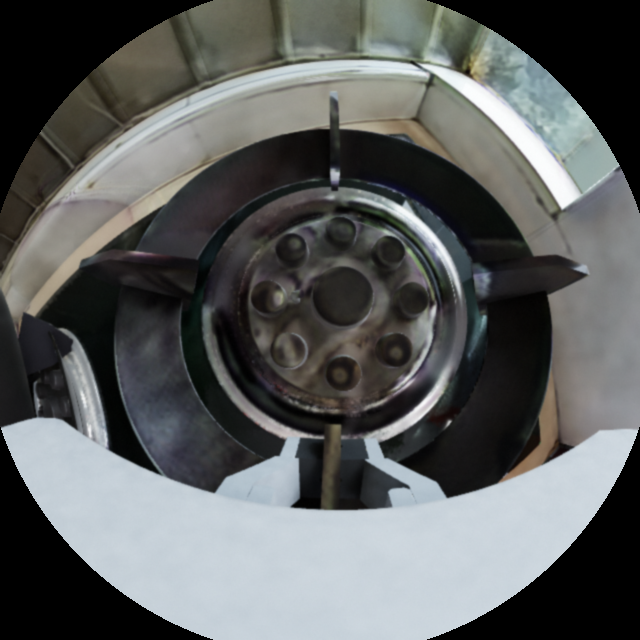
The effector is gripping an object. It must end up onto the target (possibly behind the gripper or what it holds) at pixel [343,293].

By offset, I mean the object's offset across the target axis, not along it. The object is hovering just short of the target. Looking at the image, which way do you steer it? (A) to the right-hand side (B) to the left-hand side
A
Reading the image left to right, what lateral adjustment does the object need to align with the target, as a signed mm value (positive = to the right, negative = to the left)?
+7.4 mm
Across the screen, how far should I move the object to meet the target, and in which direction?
7.4 mm to the right
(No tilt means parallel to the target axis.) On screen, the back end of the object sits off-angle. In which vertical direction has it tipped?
Up
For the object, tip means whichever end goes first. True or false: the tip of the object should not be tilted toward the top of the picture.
False
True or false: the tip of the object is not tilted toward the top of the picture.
True
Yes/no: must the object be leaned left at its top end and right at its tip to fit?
no
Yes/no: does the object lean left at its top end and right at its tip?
yes
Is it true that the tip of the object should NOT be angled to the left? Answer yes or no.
no
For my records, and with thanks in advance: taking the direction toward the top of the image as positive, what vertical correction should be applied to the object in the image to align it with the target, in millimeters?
+12.6 mm
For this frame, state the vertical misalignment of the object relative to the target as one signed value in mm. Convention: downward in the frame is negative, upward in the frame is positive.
-12.6 mm
